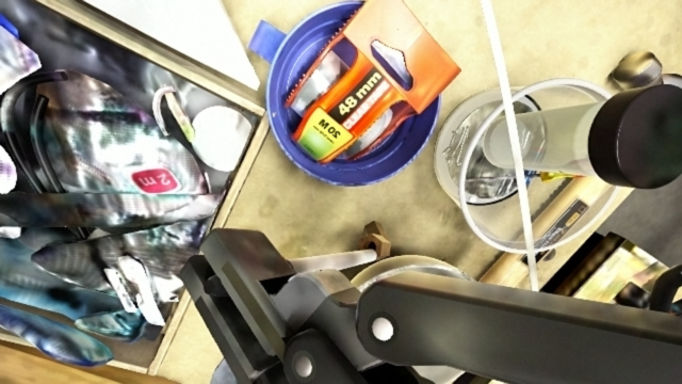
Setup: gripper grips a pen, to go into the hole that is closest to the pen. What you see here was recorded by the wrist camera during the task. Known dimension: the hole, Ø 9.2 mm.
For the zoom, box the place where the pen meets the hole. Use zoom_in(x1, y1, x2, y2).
zoom_in(310, 220, 420, 330)
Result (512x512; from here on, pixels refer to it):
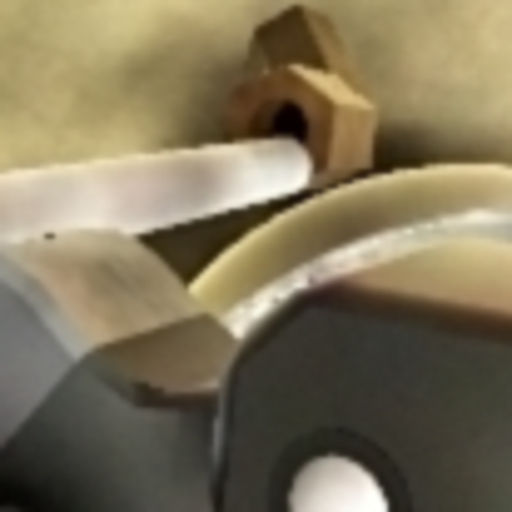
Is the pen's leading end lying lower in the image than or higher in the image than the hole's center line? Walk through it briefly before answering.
Leading end at (284, 165), hole at (278, 127)
Gap along the axis ≈ 0.8 mm
Pushed straight in, it lands at (286, 165)
Its miss has a component of 37.6 px down in the image
Scale that way ≈ 6.68 px/mm
Offset = 37.6 / 6.68 = 5.6 mm
So: lower
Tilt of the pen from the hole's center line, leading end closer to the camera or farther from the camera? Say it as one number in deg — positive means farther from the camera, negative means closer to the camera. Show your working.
If it were straight, the pen would be seen about 17° from end-on
It's seen about 17° from end-on
Its tail end leans 17 - 17 = 0°
So: 0
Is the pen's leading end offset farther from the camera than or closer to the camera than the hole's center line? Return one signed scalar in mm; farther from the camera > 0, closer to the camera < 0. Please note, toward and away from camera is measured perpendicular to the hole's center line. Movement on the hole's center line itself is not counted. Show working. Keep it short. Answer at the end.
Leading end at (284, 165), hole at (278, 127)
Gap along the axis ≈ 0.8 mm
Pushed straight in, it lands at (286, 165)
Its miss has a component of 8.8 px closer to the camera
Scale that way ≈ 6.29 px/mm
Offset = 8.8 / 6.29 = 1.4 mm
So: -1.4
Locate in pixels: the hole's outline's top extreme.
(278, 97)
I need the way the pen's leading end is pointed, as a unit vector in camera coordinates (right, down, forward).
[0.38, 0.14, 0.91]
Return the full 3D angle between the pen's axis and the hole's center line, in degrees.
3°
